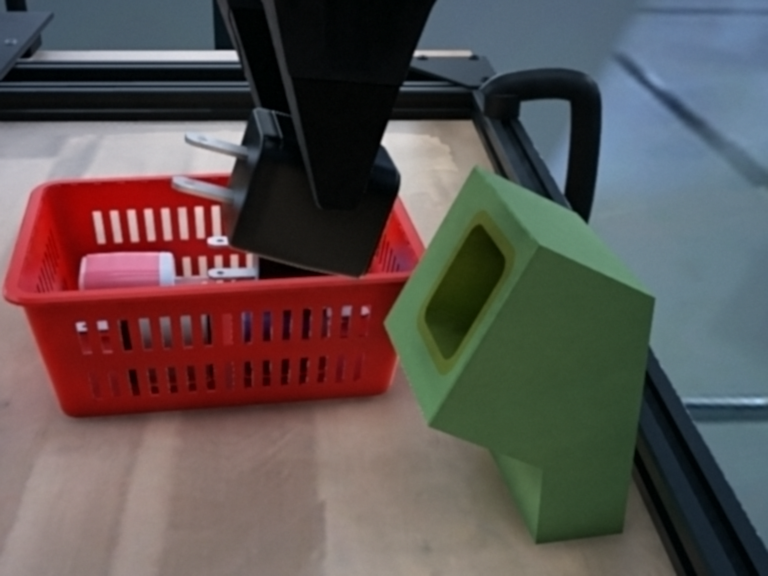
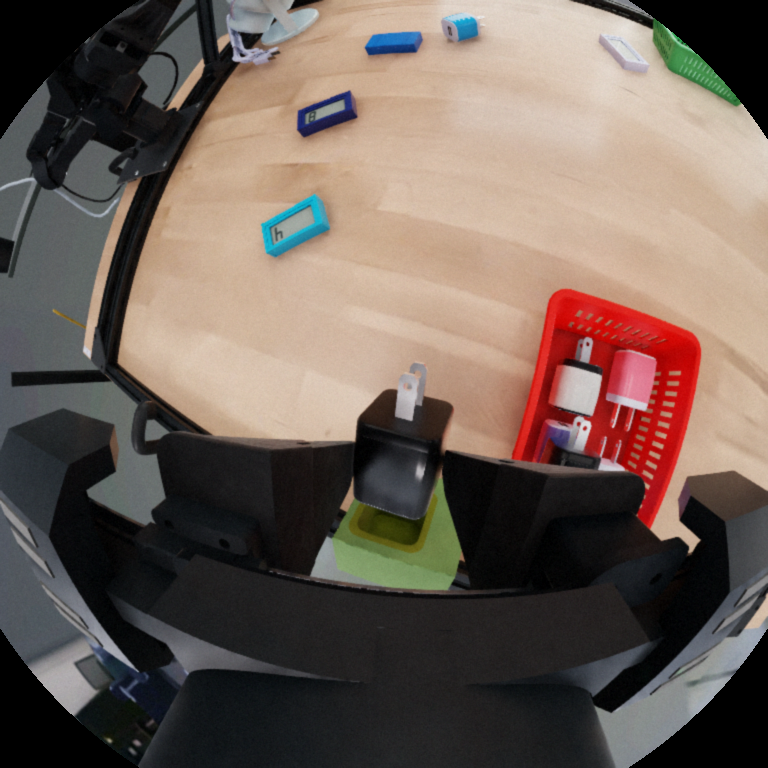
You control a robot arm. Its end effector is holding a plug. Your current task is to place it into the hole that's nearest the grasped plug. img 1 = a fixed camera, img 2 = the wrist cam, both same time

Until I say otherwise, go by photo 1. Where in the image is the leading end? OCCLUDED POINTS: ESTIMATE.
(376, 211)

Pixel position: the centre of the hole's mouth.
(462, 290)

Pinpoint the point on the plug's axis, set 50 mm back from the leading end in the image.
(200, 165)

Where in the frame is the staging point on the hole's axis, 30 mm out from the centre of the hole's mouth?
(372, 251)

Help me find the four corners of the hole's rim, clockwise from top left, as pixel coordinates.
(477, 218), (509, 263), (447, 366), (421, 314)

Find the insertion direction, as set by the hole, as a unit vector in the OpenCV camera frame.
[0.86, 0.36, 0.36]

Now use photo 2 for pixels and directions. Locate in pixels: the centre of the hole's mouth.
(395, 512)

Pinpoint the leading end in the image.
(397, 489)

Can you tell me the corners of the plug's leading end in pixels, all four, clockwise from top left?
(379, 460), (438, 477), (420, 524), (351, 501)

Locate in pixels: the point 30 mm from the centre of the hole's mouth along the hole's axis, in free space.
(399, 476)

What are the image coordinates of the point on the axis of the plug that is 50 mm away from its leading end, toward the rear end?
(413, 383)

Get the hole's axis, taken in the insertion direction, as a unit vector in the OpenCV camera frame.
[-0.04, 0.84, 0.54]

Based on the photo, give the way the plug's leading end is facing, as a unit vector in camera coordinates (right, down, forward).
[-0.08, 0.91, 0.40]

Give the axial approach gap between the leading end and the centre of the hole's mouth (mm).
34 mm

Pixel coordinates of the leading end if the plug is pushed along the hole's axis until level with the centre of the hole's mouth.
(393, 529)

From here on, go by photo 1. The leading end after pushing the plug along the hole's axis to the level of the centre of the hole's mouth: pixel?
(478, 256)

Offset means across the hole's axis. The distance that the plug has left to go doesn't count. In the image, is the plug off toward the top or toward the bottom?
Top

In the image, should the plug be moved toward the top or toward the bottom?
Bottom

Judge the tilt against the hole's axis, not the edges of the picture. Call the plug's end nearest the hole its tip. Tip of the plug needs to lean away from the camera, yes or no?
Yes

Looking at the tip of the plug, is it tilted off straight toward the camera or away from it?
Toward

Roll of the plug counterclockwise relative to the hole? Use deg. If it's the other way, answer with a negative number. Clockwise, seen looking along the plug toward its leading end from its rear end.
-1

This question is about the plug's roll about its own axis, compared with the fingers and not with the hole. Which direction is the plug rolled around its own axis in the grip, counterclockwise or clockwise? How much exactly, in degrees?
clockwise, 16°

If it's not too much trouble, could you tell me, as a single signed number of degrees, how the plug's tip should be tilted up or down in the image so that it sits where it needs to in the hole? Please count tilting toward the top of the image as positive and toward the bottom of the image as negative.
-9°

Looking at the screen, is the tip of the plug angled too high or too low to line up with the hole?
Too high

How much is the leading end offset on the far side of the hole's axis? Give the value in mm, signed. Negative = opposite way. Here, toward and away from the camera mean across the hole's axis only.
-1

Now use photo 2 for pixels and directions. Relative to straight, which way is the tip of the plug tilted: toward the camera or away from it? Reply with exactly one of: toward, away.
toward

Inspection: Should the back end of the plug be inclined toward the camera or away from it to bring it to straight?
The back end should be inclined 9° toward the camera.
